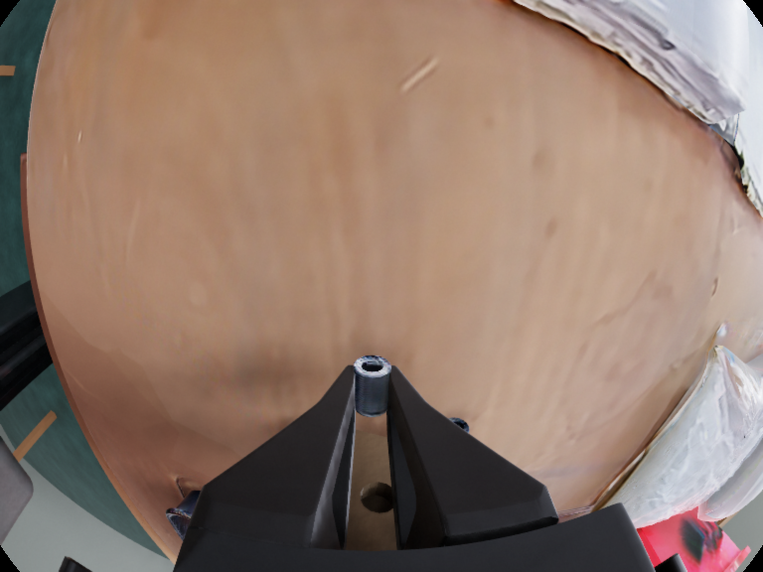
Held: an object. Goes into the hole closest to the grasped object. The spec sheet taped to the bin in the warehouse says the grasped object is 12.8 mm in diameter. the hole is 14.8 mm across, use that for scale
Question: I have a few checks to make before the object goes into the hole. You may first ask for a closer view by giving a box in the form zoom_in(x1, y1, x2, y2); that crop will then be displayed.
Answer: zoom_in(230, 300, 500, 570)
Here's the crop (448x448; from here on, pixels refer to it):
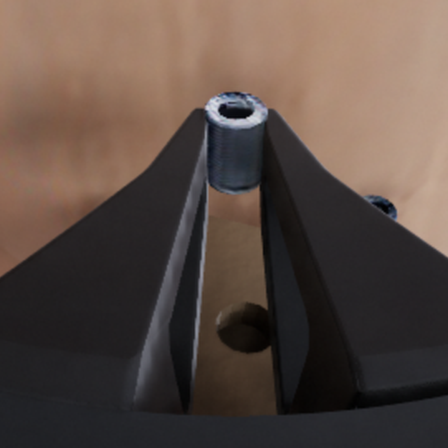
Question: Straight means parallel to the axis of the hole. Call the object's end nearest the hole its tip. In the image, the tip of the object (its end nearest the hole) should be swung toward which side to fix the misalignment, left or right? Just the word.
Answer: left
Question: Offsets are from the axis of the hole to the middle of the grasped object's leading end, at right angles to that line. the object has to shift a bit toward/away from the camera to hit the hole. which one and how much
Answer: toward, 17.9 mm
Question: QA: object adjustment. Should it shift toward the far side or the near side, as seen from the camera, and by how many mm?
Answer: Near side, 17.9 mm
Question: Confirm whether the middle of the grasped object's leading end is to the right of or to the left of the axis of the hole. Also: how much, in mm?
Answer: 10.2 mm left
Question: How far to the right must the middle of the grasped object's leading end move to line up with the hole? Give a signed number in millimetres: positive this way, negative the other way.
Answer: 10.2
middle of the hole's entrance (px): (247,327)
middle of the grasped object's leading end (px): (234,175)
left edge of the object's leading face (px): (205,171)
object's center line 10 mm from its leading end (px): (235,141)
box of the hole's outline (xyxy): [215, 302, 278, 353]
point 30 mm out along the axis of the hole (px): (268,252)
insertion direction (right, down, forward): [-0.14, 0.92, 0.37]
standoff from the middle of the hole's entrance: 32.1 mm
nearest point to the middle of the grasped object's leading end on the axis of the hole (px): (270,246)
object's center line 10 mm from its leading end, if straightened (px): (240,141)
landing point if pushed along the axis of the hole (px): (218,262)
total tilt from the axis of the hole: 6°
